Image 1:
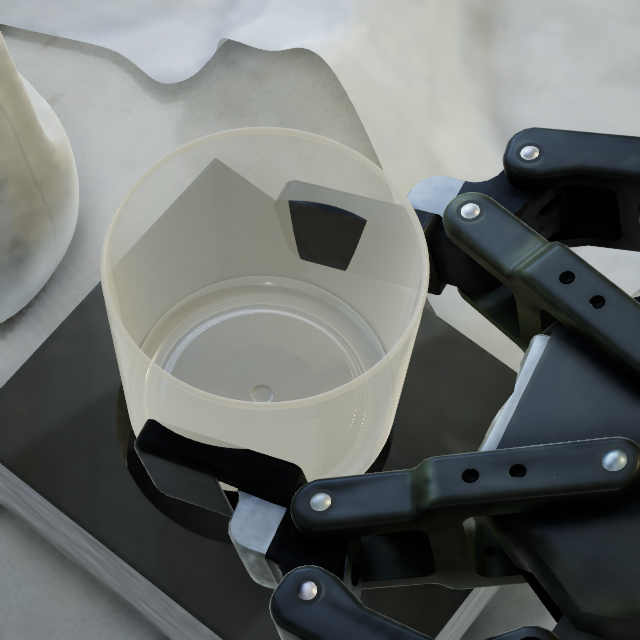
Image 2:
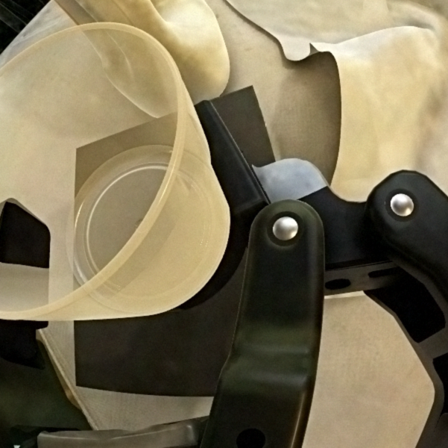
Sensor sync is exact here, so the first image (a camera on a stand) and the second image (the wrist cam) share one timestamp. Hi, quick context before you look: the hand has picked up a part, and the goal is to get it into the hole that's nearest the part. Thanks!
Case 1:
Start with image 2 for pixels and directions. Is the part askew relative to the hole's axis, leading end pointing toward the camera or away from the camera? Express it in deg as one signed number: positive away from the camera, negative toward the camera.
3.5

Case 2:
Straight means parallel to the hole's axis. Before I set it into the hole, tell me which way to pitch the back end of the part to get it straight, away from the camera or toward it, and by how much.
Away from the camera by 3.5°

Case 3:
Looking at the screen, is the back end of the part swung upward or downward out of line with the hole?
upward

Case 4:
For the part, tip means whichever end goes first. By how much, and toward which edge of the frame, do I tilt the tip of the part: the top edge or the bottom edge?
4.6° toward the top edge
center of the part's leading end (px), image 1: (262, 398)
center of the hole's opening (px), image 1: (256, 411)
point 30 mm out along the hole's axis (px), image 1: (252, 361)
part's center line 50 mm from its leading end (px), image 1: (264, 285)
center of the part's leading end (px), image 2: (143, 227)
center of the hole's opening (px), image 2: (165, 227)
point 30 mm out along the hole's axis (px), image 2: (123, 206)
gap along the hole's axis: 15.6 mm
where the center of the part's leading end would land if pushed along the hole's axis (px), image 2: (163, 235)
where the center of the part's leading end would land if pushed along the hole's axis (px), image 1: (263, 422)

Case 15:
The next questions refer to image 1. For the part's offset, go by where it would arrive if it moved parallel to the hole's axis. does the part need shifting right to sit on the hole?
no

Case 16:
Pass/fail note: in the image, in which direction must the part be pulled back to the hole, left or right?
Left
